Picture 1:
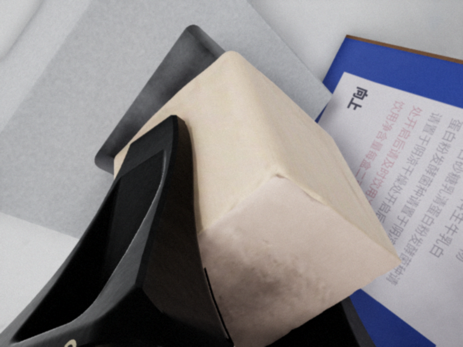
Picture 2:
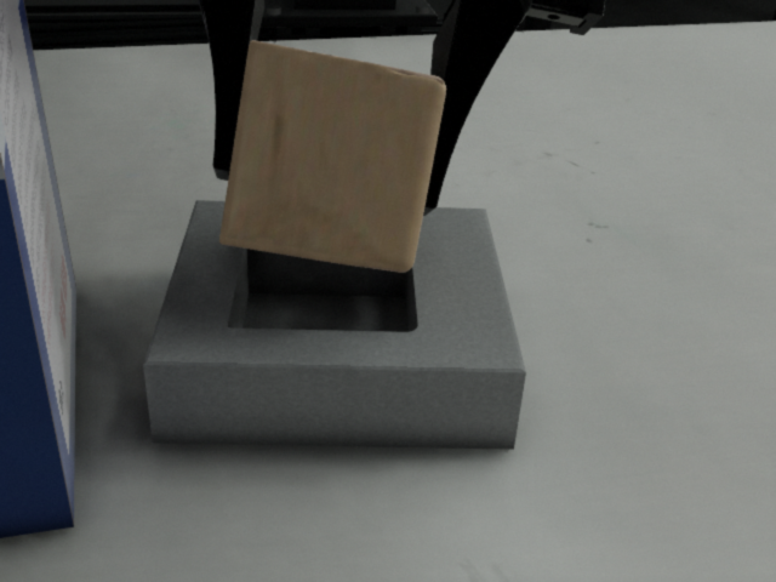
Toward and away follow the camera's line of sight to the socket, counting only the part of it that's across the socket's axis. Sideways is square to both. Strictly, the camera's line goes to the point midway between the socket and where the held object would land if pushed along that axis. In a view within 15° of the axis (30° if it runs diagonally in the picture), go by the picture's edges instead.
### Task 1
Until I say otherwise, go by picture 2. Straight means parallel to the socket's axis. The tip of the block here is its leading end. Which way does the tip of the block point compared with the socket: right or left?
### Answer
Left
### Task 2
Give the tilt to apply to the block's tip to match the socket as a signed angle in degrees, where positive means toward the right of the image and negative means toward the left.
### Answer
+9°
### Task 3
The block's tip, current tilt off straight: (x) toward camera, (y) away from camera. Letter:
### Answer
x
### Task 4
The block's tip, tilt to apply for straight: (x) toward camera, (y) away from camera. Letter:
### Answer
y
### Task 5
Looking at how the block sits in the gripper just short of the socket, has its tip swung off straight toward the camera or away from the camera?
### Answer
Its tip has swung 22° toward the camera.
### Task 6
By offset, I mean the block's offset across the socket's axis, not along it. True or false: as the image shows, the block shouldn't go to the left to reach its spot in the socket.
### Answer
True
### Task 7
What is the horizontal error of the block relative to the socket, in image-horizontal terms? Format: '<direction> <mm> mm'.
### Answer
left 3.5 mm
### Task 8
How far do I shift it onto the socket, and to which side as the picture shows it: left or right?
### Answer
3.5 mm to the right
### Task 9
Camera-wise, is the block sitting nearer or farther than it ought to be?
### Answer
nearer
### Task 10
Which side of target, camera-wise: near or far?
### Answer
Near.
